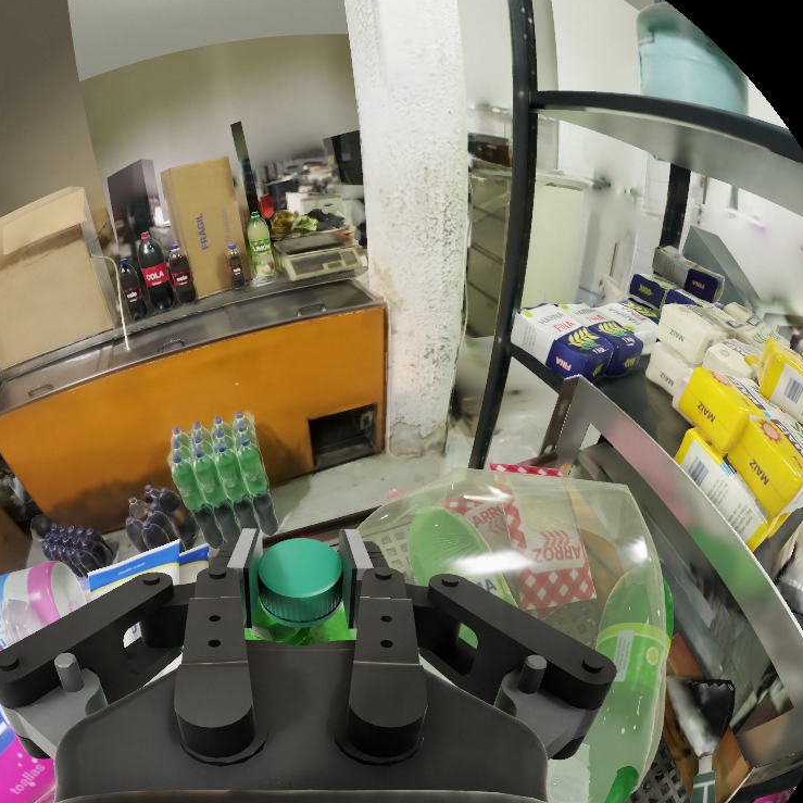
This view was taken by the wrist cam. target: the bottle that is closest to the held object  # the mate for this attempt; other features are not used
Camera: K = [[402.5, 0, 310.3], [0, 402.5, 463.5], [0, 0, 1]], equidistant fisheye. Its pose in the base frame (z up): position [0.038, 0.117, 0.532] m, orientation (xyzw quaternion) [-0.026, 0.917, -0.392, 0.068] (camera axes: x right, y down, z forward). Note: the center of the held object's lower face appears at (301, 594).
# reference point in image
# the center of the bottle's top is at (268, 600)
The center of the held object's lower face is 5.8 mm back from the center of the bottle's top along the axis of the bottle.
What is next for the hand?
Swing the held object's back end 9° left and 10° towards the camera, pivoting on its lower end. Move the held object 1.3 cm left and 0.6 cm away from the camera. Then guide it straight on.
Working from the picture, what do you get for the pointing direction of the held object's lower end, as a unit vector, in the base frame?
[0.07, 0.23, -0.97]
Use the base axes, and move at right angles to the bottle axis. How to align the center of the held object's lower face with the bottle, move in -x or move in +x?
+x
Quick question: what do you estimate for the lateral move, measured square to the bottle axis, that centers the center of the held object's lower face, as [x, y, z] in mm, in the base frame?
[13.8, 0.2, 0.0]
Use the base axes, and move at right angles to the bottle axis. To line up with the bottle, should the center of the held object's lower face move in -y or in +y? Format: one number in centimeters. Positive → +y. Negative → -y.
0.0
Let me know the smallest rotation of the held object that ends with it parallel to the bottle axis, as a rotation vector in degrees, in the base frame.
[-13, 4, 0]
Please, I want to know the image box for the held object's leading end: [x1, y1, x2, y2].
[259, 565, 342, 627]
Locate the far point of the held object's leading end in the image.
(289, 567)
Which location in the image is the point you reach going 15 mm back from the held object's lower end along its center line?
(300, 567)
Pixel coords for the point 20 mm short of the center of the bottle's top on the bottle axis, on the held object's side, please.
(257, 574)
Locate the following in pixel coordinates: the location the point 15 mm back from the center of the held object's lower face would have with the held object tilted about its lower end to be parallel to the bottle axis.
(295, 574)
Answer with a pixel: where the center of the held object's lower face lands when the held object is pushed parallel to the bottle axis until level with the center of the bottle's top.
(303, 601)
